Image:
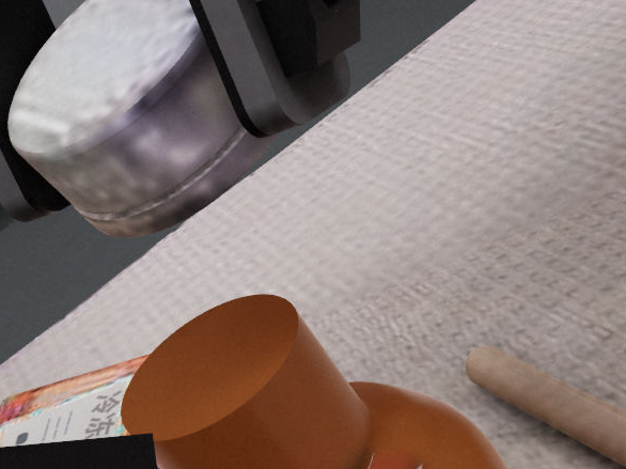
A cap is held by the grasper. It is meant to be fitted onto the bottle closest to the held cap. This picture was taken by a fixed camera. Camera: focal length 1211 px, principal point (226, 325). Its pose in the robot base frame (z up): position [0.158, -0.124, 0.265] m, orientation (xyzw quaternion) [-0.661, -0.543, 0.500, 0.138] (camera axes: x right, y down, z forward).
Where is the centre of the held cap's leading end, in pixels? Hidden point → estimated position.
(189, 131)

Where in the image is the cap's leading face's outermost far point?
(149, 88)

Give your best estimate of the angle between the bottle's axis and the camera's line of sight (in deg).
61

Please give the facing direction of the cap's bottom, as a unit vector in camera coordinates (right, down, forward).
[0.58, 0.56, 0.59]

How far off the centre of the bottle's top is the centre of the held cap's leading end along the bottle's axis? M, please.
0.0340 m

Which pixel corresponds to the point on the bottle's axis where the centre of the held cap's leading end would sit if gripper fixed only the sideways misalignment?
(90, 204)

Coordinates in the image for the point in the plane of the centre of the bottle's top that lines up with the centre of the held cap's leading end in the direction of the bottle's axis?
(298, 296)

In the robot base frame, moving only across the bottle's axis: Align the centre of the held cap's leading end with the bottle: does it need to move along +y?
no

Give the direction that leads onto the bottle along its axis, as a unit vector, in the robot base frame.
[0.00, 0.00, -1.00]

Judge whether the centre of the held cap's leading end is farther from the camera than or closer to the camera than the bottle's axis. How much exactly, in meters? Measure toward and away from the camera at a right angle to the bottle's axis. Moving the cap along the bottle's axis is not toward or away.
0.0013 m farther

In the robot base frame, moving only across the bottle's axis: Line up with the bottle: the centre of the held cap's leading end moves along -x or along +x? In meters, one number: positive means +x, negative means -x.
0.0084

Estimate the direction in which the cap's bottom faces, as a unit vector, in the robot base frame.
[-0.20, 0.07, -0.98]

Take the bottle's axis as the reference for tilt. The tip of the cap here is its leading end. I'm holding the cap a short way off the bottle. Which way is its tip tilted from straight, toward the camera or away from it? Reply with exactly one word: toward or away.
away

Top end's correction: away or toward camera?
away

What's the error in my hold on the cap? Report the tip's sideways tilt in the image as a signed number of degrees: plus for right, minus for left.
8°

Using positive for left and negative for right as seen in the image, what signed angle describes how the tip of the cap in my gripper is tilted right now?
-8°
